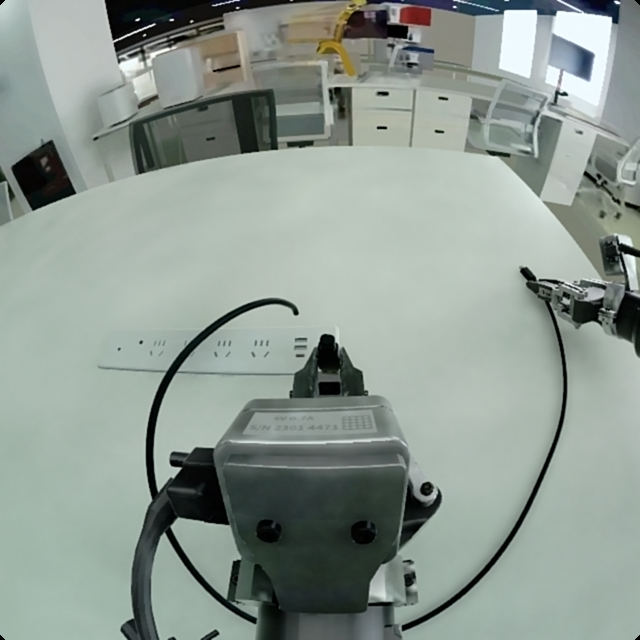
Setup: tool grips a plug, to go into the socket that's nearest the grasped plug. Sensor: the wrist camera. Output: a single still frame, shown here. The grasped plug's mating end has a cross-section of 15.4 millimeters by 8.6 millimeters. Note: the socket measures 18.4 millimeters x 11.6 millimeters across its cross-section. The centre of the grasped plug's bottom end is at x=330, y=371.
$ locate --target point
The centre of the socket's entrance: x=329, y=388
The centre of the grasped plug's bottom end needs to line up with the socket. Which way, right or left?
Left
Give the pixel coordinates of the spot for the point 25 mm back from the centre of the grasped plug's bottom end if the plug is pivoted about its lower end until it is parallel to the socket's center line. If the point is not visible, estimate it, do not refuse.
x=329, y=352
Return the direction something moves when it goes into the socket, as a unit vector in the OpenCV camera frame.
[0.06, 0.63, 0.77]
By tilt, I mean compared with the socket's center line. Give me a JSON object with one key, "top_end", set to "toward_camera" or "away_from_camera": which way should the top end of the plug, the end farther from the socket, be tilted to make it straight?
{"top_end": "away_from_camera"}
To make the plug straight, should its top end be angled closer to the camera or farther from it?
It should be angled farther from the camera.
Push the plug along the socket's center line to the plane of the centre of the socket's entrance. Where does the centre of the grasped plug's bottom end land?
x=331, y=388
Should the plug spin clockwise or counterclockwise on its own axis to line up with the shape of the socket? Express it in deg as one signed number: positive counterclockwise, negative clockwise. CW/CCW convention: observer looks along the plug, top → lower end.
7
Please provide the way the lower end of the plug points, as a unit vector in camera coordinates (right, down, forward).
[0.06, 0.49, 0.87]
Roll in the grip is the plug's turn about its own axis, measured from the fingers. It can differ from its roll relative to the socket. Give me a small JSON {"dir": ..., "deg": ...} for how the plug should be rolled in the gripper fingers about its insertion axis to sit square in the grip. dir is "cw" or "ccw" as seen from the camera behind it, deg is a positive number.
{"dir": "ccw", "deg": 8}
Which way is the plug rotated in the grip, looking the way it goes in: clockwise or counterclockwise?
clockwise
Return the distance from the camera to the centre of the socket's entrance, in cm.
24.9 cm
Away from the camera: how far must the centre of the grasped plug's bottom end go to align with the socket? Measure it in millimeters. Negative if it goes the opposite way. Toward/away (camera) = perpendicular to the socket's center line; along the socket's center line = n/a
0
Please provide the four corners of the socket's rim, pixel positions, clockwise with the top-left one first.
x=317, y=382, x=340, y=381, x=340, y=394, x=317, y=394
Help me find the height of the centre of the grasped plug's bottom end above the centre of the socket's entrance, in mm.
27
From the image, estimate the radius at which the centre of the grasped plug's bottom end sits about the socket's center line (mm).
2
